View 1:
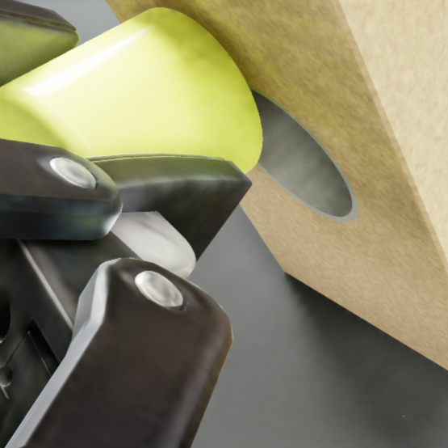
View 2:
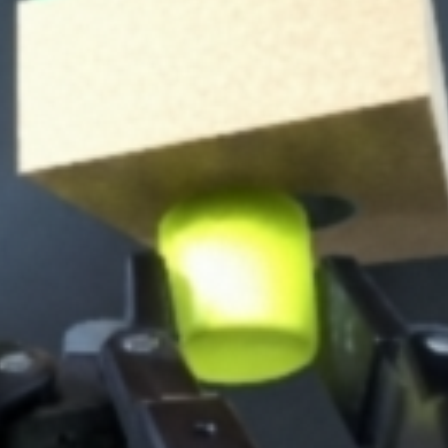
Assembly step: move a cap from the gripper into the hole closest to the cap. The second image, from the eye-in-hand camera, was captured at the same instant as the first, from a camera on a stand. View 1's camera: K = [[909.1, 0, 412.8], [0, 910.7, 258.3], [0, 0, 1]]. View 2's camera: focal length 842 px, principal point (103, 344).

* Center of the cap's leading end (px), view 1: (196, 94)
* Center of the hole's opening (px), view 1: (284, 152)
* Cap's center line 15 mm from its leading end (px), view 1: (126, 136)
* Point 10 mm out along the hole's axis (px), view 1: (246, 190)
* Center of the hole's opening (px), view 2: (282, 216)
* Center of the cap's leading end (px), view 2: (232, 228)
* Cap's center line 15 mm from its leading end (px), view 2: (236, 291)
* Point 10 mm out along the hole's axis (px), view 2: (284, 259)
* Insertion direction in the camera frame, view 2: [-0.02, -0.99, 0.13]
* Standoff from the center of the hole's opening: 5.8 mm
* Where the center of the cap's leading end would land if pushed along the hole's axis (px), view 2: (231, 201)
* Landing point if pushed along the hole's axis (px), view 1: (220, 72)
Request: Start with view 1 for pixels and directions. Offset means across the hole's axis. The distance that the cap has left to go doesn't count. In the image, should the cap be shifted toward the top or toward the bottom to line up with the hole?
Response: Toward the bottom
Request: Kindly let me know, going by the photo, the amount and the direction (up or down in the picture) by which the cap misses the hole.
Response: Up, 17.5 mm
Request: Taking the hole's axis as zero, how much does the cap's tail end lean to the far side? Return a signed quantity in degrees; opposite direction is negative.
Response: -14
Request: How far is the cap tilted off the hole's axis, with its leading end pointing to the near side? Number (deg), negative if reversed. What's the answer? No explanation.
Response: -14
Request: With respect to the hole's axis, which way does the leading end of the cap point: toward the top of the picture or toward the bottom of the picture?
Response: Down
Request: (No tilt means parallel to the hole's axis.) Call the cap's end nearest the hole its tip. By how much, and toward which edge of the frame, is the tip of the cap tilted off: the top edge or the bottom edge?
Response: 9° toward the bottom edge
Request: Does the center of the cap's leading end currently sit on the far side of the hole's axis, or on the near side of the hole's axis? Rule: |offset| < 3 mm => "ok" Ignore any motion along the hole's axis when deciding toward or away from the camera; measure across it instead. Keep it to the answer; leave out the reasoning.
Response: Near side
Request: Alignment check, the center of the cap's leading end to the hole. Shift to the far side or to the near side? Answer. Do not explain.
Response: Far side
